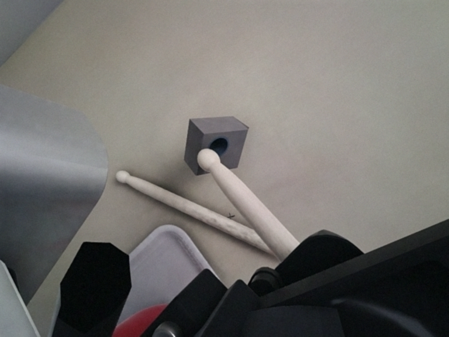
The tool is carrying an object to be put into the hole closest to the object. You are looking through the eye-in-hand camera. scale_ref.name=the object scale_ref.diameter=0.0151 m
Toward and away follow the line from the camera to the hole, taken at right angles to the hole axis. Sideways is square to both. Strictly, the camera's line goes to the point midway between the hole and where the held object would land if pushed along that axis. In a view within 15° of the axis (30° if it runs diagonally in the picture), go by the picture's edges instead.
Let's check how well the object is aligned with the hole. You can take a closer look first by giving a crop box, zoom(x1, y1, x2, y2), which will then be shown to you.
zoom(150, 100, 260, 210)
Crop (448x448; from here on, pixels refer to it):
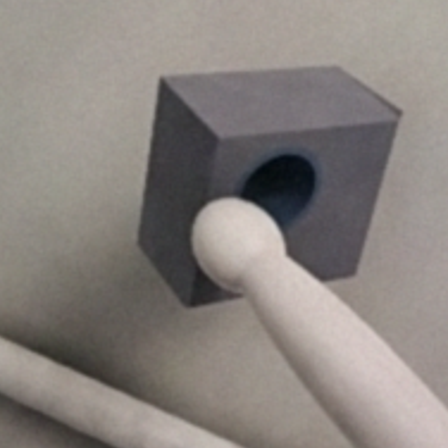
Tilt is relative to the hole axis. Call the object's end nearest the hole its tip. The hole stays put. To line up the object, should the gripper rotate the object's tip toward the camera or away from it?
Rotate the tip 7° away from the camera.
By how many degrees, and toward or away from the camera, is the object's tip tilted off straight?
7 degrees, toward the camera.
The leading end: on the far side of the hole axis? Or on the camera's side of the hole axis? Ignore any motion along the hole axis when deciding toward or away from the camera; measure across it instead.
Camera's side
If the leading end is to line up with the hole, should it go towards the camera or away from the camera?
Away
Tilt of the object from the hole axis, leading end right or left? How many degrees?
0 degrees
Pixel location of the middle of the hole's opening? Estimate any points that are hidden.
(277, 192)
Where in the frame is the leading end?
(209, 213)
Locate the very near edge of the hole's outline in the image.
(256, 168)
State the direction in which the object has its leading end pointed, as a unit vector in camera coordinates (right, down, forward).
[-0.57, -0.62, 0.54]
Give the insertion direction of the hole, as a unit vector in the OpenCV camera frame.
[-0.51, -0.57, 0.64]
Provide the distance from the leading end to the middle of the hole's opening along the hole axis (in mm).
2.9 mm
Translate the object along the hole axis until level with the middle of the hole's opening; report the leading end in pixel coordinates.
(202, 204)
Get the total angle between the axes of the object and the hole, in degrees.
7 degrees
